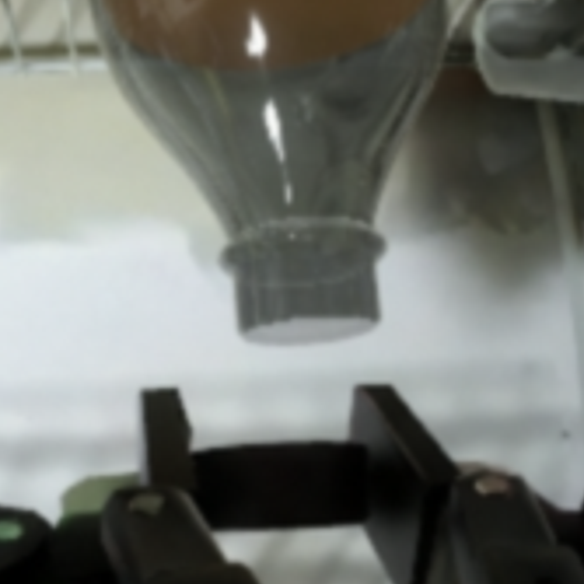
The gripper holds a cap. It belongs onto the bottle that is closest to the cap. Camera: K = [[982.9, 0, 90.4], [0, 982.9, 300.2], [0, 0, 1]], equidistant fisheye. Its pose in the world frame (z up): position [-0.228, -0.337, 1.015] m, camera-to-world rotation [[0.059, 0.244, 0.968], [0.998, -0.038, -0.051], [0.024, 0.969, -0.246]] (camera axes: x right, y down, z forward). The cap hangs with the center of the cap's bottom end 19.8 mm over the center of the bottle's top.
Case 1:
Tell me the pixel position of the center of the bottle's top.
[308, 333]
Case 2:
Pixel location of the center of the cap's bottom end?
[276, 451]
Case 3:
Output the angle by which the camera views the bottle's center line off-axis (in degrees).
78
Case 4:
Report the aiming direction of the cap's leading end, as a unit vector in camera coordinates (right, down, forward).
[-0.01, -0.97, 0.25]
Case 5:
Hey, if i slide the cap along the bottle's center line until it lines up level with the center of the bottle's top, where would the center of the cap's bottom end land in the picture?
[269, 333]
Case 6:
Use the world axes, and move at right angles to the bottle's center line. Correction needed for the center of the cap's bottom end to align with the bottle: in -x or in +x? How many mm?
Can't tell exactly from this view: probably between 7.0 mm -x and 3.0 mm +x. I'd look again from closer, or from another side.
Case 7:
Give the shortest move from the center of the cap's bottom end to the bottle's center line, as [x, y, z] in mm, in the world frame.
[0.7, 6.8, 0.0]
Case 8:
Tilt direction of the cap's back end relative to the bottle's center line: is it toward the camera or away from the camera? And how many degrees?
1° toward
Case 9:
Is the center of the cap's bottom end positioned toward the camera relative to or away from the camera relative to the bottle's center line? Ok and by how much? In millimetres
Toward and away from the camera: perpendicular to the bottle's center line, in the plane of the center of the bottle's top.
Unclear from this view: somewhere between 5.0 mm toward and 7.0 mm away. I'd look again from closer, or from another side.
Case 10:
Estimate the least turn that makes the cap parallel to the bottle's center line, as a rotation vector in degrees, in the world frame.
[-1, 0, 0]
